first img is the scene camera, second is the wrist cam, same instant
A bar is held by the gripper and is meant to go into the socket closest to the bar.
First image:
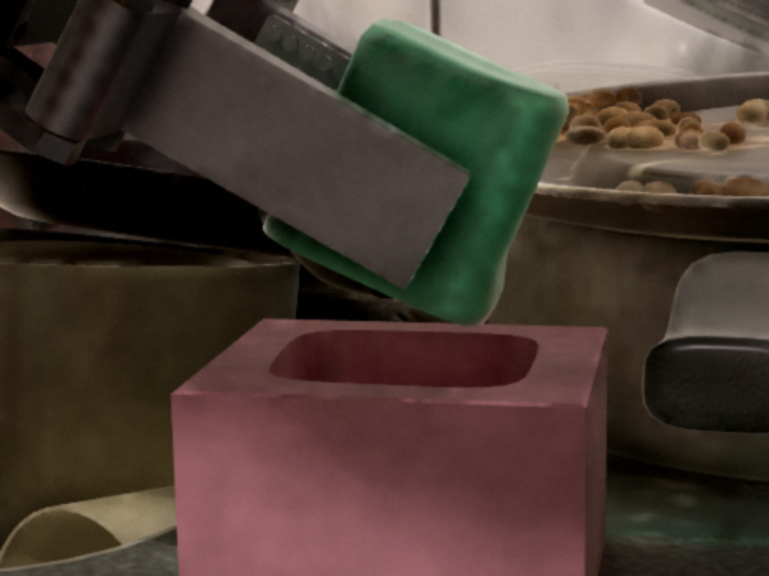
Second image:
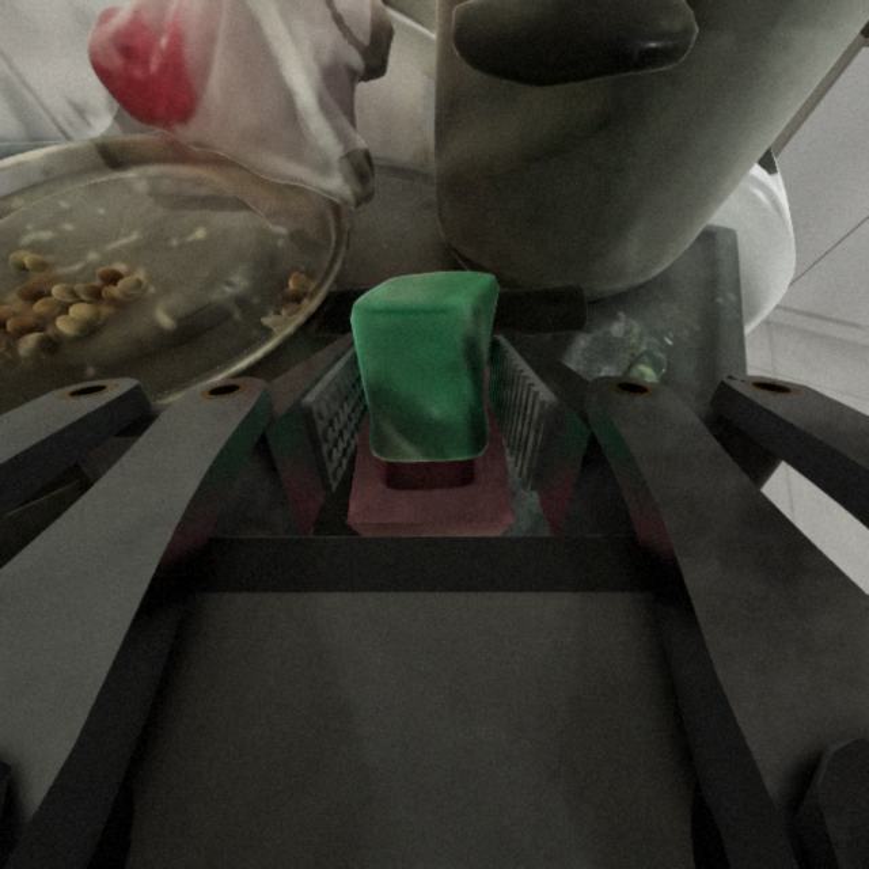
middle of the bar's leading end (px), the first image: (381, 263)
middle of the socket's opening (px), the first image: (404, 356)
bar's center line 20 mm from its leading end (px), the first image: (420, 169)
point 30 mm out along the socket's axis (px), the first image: (402, 204)
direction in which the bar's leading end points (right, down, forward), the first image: [-0.37, 0.89, 0.26]
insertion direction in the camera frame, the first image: [0.02, 0.98, 0.20]
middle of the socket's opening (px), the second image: (430, 432)
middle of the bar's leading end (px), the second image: (431, 417)
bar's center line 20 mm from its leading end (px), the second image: (431, 366)
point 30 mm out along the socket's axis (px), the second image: (429, 389)
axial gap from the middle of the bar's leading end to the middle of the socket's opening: 19 mm
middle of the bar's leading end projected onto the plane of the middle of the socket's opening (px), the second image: (431, 441)
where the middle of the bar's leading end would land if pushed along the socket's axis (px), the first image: (383, 356)
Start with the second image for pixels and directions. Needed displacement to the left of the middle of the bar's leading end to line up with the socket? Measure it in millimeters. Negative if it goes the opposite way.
0
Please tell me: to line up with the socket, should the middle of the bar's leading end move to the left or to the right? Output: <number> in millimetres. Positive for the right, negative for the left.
0
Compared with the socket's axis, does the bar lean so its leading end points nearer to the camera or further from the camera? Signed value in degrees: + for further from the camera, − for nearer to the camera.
-23.3
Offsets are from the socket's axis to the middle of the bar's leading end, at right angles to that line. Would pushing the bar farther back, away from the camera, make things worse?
No
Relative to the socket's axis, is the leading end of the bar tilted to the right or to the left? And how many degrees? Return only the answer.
0.7° left
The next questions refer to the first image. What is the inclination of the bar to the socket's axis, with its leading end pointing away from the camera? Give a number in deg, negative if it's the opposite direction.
4.8
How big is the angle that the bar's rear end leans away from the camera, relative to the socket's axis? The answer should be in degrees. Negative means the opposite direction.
-4.8
